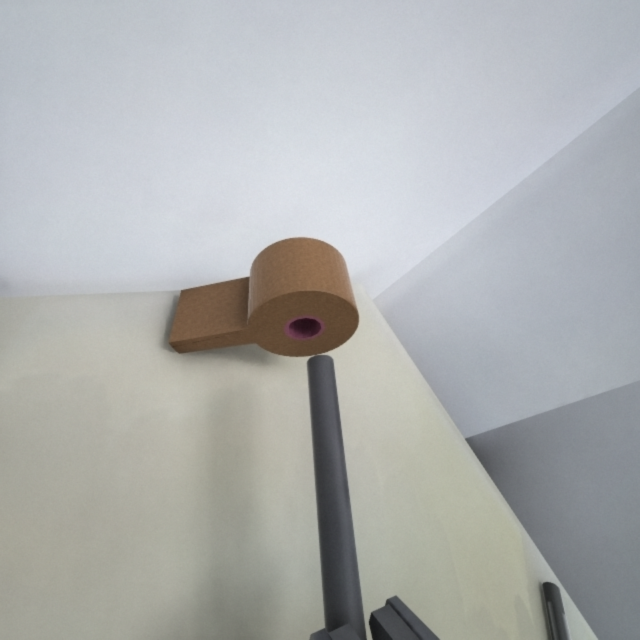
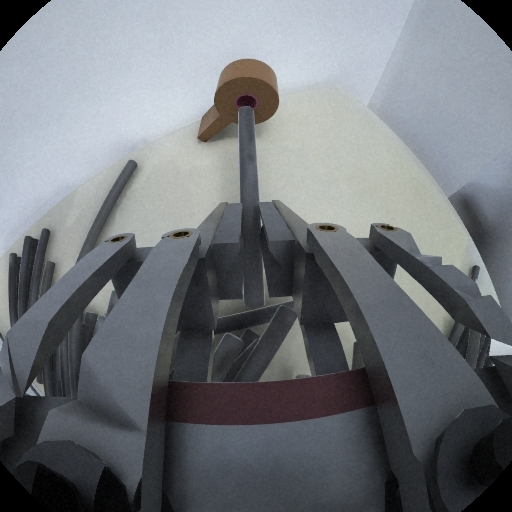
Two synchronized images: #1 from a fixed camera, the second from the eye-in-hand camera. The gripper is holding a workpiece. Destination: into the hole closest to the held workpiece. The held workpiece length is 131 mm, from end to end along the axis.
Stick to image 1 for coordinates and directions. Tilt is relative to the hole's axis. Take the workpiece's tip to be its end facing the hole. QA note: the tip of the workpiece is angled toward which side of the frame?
Right
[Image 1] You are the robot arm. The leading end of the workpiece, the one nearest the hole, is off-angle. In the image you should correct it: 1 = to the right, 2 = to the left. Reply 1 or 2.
2
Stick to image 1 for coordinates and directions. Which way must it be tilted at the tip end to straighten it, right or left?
left
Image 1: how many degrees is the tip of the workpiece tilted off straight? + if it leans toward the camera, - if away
+7°
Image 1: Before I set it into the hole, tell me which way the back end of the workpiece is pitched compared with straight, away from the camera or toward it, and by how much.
Away from the camera by 7°
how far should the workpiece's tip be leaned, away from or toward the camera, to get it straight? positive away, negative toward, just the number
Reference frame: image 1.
+7°
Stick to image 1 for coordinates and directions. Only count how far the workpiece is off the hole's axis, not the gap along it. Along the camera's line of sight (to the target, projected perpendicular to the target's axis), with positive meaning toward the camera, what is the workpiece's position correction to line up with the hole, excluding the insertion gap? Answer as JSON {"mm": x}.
{"mm": -5}
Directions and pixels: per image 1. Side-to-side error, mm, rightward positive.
5 mm
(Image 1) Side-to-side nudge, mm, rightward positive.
-5 mm
